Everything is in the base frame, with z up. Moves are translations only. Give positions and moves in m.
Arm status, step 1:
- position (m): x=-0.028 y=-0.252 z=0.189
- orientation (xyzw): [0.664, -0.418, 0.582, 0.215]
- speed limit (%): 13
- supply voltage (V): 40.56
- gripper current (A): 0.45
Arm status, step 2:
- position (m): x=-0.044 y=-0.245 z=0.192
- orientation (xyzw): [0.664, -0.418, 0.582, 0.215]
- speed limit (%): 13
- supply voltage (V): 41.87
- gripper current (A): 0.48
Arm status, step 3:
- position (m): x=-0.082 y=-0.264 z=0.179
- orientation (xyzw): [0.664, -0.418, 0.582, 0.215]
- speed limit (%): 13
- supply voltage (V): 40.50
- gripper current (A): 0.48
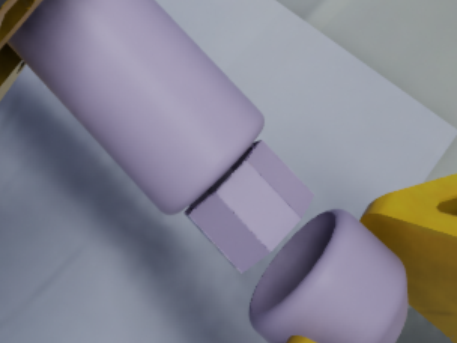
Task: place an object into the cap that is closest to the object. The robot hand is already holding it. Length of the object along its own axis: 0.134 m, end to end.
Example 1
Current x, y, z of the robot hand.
x=-0.082 y=-0.264 z=0.179
